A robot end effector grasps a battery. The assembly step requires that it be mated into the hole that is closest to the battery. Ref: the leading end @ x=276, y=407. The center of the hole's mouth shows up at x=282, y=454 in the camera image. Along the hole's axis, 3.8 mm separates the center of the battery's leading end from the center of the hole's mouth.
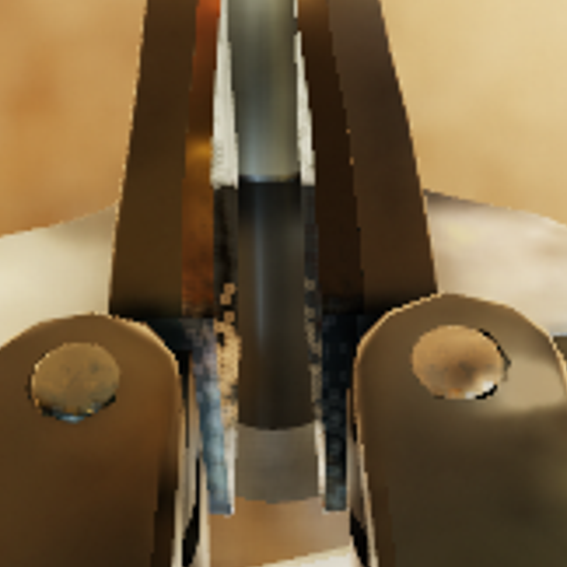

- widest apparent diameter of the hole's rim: 157 px
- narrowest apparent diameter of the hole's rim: 91 px
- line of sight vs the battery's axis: 56°
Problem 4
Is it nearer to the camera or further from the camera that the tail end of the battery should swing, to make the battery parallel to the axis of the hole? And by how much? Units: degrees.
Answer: 0°
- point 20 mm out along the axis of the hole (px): x=275, y=273
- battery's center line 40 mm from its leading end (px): x=263, y=8
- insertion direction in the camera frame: [0.05, 0.87, 0.49]
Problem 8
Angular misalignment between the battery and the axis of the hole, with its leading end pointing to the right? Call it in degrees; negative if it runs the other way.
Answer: -1
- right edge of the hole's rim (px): x=361, y=451
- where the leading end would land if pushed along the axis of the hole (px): x=277, y=439
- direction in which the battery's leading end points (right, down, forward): [0.04, 0.87, 0.48]
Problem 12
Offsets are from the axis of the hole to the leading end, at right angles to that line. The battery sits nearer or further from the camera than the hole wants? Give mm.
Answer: Further, 2.7 mm.
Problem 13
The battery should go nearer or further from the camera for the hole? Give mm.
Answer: Nearer, 2.7 mm.
